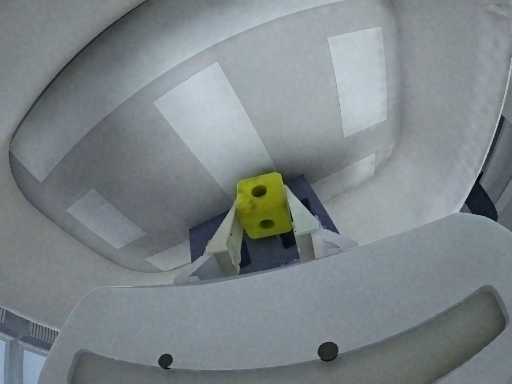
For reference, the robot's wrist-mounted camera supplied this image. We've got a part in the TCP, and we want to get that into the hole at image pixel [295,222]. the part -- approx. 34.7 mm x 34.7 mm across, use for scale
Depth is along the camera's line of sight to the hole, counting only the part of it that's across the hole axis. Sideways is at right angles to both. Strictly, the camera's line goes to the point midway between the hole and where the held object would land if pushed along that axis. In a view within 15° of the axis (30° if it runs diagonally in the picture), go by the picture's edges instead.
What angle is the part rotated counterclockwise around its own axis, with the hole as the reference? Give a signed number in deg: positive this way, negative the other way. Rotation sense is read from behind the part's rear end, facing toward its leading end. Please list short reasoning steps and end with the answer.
Across its leading end, its midline runs from (249, 223) to (290, 214)
Matched to the hole, that would run from (250, 226) to (288, 211)
So it's rolled about 11° clockwise
=> -11
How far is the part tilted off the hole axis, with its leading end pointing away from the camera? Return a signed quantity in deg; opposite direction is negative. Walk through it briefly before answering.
If it were straight, the part would be seen about 37° from end-on
It's seen about 37° from end-on
Its rear end leans 37 - 37 = 0°
=> 0
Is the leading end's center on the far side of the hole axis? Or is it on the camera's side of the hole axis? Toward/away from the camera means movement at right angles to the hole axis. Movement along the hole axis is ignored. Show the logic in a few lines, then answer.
Leading end at (269, 219), hole at (295, 222)
Gap along the axis ≈ 2.7 mm
Pushed straight in, it lands at (270, 220)
Its miss has a component of 13.6 px away from the camera
Scale that way ≈ 1.0 px/mm
Offset = 13.6 / 1.0 = 13.6 mm
=> far side
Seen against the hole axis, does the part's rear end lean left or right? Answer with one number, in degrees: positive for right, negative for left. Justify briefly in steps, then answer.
Leading end at (269, 219)
30 mm back along its center line: (260, 195)
If it were straight, that would be at (256, 197)
The difference has a component of 5.1 px right
At about 1.39 px/mm, that's 5.1 / 1.39 = 3.7 mm
Its rear end leans asin(3.7 / 30) = 7° that way, so its leading end points left
=> +7
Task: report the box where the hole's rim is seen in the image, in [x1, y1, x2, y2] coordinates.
[269, 197, 325, 250]
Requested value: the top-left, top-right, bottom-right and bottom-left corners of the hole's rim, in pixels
(269, 215), (307, 197), (325, 229), (282, 250)
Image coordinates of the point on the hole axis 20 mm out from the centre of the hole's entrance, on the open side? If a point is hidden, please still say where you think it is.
(289, 208)
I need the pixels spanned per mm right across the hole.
1.3
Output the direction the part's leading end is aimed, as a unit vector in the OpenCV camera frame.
[0.26, 0.66, 0.70]
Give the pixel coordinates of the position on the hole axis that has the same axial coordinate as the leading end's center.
(295, 220)
